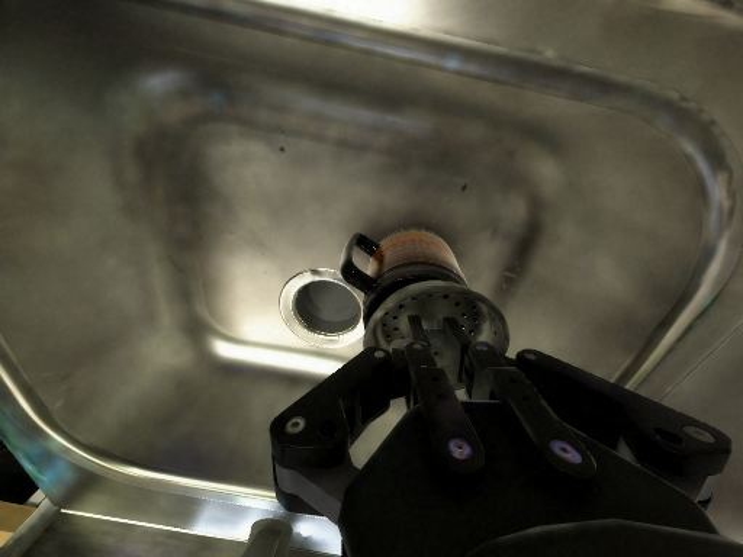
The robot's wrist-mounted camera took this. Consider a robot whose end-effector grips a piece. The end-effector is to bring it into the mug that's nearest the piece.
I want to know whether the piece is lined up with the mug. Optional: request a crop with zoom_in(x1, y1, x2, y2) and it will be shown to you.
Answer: zoom_in(310, 120, 550, 360)
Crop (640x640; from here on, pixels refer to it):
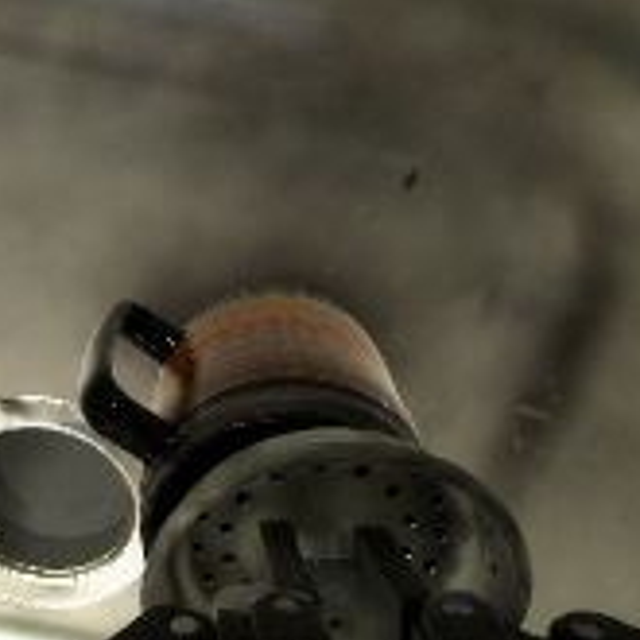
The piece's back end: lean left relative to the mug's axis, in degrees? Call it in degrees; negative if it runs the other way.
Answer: 0
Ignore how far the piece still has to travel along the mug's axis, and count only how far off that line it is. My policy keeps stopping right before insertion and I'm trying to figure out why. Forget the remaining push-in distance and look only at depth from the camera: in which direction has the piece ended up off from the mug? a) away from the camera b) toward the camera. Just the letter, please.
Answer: b
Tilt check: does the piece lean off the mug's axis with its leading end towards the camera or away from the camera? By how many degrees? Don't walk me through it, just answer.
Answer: Towards, 4°
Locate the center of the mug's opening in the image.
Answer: [290, 548]
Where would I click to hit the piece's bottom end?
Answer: [316, 539]
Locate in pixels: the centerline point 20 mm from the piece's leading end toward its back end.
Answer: [328, 599]
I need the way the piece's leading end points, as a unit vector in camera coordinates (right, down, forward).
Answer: [0.05, -0.52, 0.85]
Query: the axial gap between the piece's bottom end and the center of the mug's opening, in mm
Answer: 22.5 mm
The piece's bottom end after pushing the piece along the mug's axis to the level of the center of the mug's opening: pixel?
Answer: [306, 488]
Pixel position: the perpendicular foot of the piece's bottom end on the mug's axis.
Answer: [298, 602]
